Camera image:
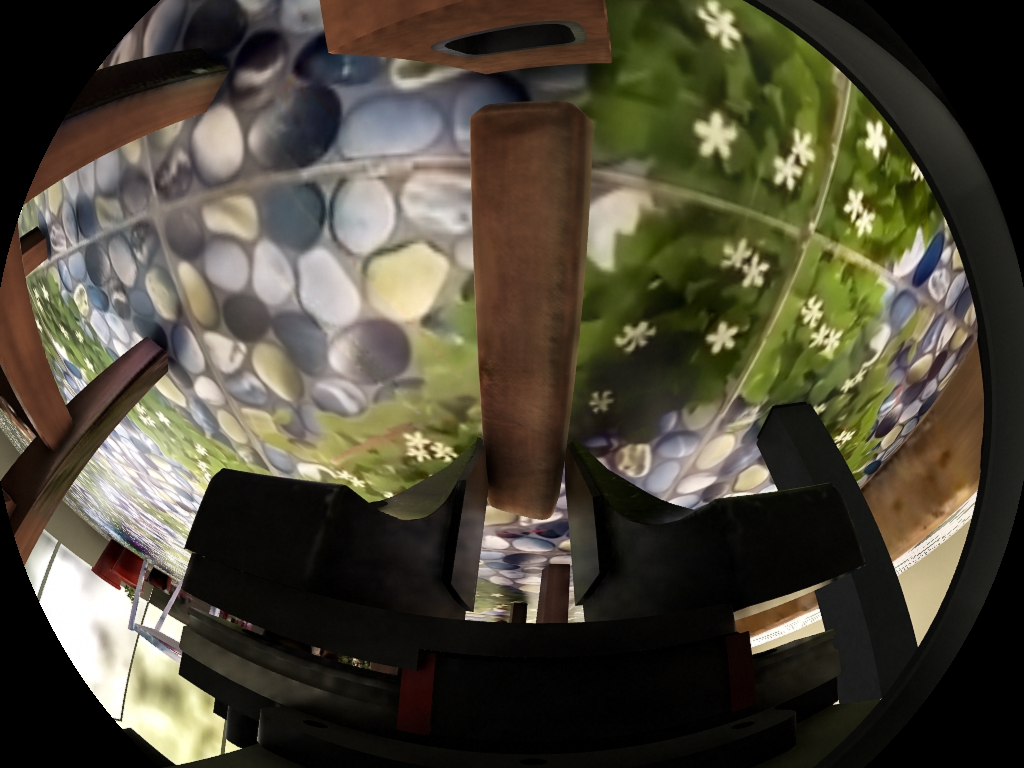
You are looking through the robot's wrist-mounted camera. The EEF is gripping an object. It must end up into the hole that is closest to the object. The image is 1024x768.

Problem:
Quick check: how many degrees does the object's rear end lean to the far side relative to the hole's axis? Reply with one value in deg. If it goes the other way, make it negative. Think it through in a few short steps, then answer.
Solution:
If it were straight, the object would be seen about 88° from end-on
It's seen about 79° from end-on
Its rear end leans 88 - 79 = 9° to the near side, so its leading end points to the far side
So: -9
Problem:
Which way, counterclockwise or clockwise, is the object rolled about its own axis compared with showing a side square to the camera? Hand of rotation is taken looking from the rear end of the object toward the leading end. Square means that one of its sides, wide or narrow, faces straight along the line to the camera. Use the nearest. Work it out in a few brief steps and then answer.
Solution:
Across its leading end, its midline runs from [487, 111] to [584, 109]
Square to the camera, that would run from [483, 109] to [584, 112]
So it's rolled about 15° counterclockwise
So: Counterclockwise
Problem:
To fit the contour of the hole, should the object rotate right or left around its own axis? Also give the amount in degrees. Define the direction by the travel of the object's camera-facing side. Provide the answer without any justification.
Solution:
Right, 3°
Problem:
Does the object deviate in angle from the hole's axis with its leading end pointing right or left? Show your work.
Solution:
Leading end at [534, 109]
50 mm back along its center line: [531, 280]
If it were straight, that would be at [550, 270]
The difference has a component of 19.3 px left
At about 3.29 px/mm, that's 19.3 / 3.29 = 5.9 mm
Its rear end leans asin(5.9 / 50) = 7° that way, so its leading end points right
So: Right
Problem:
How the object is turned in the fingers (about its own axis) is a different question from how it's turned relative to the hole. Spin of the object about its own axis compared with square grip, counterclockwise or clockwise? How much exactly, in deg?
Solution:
Counterclockwise, 17°
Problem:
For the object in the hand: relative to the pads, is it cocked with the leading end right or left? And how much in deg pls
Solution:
0°
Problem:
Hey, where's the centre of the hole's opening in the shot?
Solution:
[512, 40]
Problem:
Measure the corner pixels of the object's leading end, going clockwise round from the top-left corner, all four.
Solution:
[469, 104], [577, 99], [590, 117], [501, 117]
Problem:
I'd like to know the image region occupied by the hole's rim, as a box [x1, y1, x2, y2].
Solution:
[444, 24, 575, 54]
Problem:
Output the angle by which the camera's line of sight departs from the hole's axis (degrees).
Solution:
77°
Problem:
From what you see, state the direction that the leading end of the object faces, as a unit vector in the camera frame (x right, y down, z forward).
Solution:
[0.01, -0.84, -0.54]
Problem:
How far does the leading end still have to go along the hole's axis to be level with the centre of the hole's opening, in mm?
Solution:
20.6 mm
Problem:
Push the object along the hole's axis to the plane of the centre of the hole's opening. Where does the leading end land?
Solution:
[525, 40]
